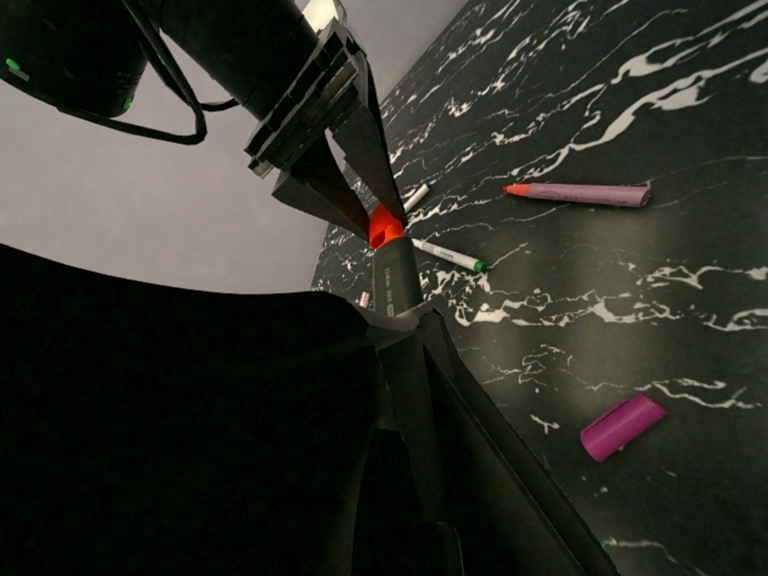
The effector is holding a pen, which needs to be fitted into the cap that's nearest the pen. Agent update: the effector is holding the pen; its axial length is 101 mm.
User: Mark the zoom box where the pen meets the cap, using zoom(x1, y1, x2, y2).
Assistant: zoom(330, 180, 430, 280)
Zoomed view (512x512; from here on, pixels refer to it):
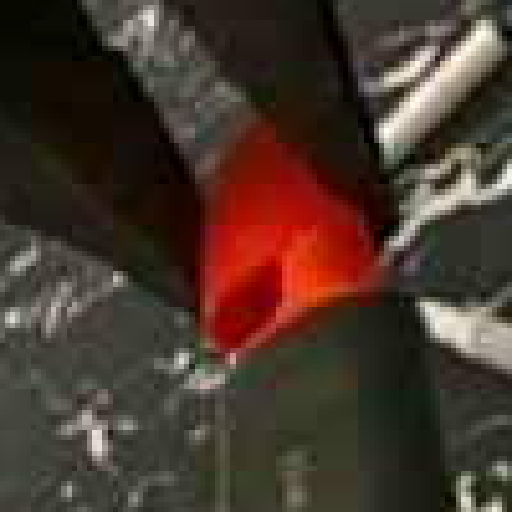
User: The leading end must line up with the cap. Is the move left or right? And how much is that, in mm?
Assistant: left, 3.9 mm
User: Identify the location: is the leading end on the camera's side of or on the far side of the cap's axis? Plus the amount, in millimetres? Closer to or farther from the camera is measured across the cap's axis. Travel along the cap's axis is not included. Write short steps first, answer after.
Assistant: Leading end at [308, 234], cap at [286, 304]
Gap along the axis ≈ 1.2 mm
Pushed straight in, it lands at [308, 228]
Its miss has a component of 73.1 px towards the camera
Scale that way ≈ 5.47 px/mm
Offset = 73.1 / 5.47 = 13.4 mm
Answer: camera's side, 13.4 mm
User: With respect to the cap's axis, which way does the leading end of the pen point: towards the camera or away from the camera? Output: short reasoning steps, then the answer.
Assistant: If it were straight, the pen would be seen about 41° from end-on
It's seen about 34° from end-on
Its rear end leans 41 - 34 = 7° towards the camera, so its leading end points away from the camera
Answer: away
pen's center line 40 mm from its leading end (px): [329, 442]
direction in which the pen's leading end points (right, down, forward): [-0.04, -0.75, 0.66]
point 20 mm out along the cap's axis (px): [295, 410]
